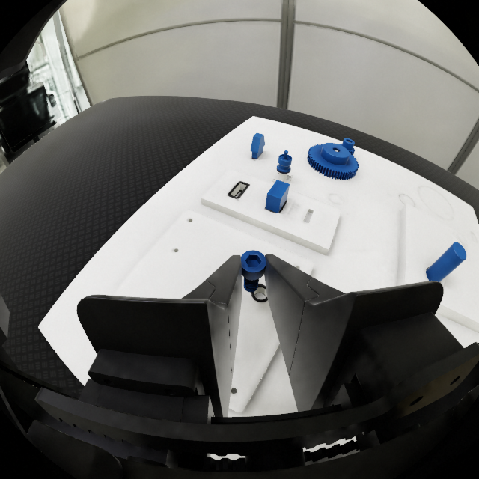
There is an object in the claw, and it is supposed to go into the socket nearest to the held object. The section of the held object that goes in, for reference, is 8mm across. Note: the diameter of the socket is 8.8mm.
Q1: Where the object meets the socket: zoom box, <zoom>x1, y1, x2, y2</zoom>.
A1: <zoom>200, 240, 300, 340</zoom>
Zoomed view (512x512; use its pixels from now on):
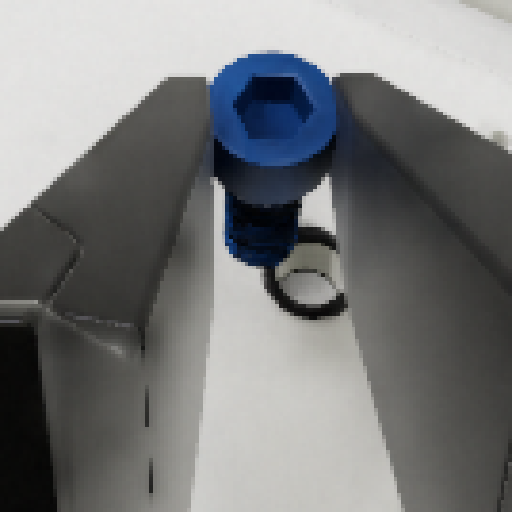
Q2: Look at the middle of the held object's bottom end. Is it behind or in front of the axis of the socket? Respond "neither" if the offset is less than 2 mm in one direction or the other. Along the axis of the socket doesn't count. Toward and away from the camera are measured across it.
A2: In front
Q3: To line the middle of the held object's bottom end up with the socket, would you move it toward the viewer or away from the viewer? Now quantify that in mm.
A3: 3.6 mm away
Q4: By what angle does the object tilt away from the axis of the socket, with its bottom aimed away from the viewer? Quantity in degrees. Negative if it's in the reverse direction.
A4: 0
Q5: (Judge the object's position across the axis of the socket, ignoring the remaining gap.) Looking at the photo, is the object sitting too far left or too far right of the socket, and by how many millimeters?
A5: Too far left, 6.7 mm
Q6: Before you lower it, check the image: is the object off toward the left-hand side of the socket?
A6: Yes
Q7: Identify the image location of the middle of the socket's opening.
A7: [311, 272]
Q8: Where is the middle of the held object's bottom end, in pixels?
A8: [259, 237]
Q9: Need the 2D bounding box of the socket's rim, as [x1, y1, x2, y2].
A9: [276, 240, 347, 305]
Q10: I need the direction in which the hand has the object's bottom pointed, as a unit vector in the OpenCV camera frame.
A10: [0.00, 0.60, 0.80]
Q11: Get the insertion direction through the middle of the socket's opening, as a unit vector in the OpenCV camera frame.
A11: [0.00, 0.61, 0.79]
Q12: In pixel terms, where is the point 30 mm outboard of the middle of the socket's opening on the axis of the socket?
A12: [336, 152]
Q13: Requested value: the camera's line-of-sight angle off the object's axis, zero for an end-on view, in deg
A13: 25
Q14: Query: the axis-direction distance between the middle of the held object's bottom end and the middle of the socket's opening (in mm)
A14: 15.0
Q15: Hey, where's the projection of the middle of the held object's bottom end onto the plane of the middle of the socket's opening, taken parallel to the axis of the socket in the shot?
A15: [254, 290]
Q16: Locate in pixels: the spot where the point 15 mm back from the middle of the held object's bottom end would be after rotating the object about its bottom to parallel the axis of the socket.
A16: [266, 172]
